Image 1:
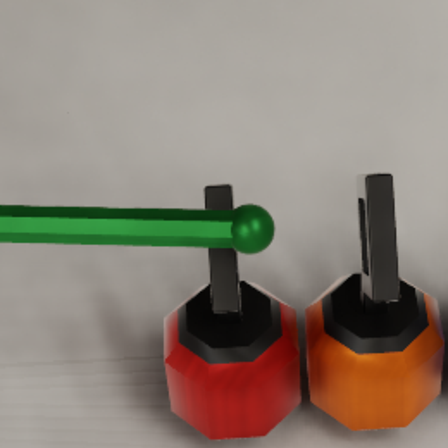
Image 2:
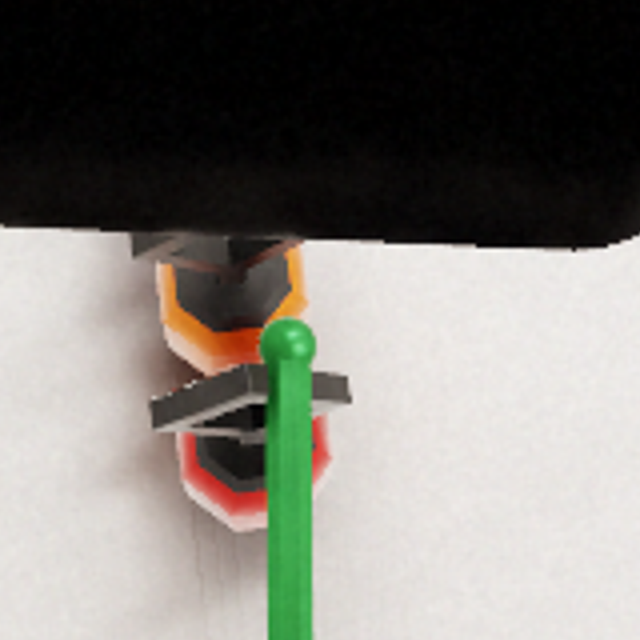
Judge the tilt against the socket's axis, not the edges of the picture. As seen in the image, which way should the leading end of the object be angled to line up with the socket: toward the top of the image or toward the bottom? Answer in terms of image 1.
top
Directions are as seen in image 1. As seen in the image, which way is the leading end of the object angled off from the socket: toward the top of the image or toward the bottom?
bottom
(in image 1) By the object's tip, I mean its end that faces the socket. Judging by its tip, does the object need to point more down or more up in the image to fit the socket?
up
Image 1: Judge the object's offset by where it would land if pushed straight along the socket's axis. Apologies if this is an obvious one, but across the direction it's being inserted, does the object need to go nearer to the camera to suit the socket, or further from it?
further
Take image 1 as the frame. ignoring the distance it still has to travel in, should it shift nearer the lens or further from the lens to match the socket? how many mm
further from the lens, 8.0 mm
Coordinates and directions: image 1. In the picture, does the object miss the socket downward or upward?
It misses upward in the picture.
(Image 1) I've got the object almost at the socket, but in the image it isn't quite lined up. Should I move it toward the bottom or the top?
bottom
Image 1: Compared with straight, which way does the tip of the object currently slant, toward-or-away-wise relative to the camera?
Toward the camera
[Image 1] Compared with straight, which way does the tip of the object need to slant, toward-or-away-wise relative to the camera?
Away from the camera
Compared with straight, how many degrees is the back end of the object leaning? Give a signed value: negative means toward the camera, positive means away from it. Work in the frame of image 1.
+6°
